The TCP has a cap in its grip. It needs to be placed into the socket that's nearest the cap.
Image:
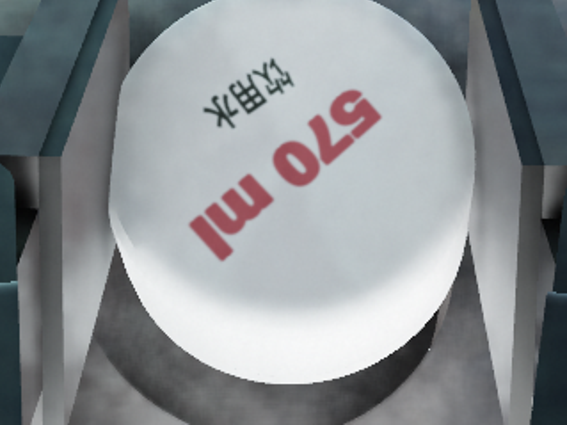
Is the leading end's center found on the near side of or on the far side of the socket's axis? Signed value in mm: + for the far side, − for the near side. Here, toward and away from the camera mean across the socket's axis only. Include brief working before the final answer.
Leading end at [294, 214], socket at [266, 242]
Gap along the axis ≈ 5.7 mm
Pushed straight in, it lands at [289, 235]
Its miss has a component of 12.4 px to the far side
Scale that way ≈ 10.12 px/mm
Offset = 12.4 / 10.12 = 1.2 mm
Answer: 1.2

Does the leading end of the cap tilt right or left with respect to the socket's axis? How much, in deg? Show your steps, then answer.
Leading end at [294, 214]
10 mm back along its center line: [289, 174]
If it were straight, that would be at [302, 174]
The difference has a component of 12.9 px left
At about 11.16 px/mm, that's 12.9 / 11.16 = 1.2 mm
Its tail end leans asin(1.2 / 10) = 7° that way, so its leading end points right
Answer: 7° right

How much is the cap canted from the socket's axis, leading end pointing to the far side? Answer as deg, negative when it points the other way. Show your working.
Leading end at [294, 214]
10 mm back along its center line: [289, 174]
If it were straight, that would be at [302, 174]
The difference has a component of 2.4 px to the near side
At about 10.69 px/mm, that's 2.4 / 10.69 = 0.2 mm
Its tail end leans asin(0.2 / 10) = 1° that way, so its leading end points to the far side
Answer: 1
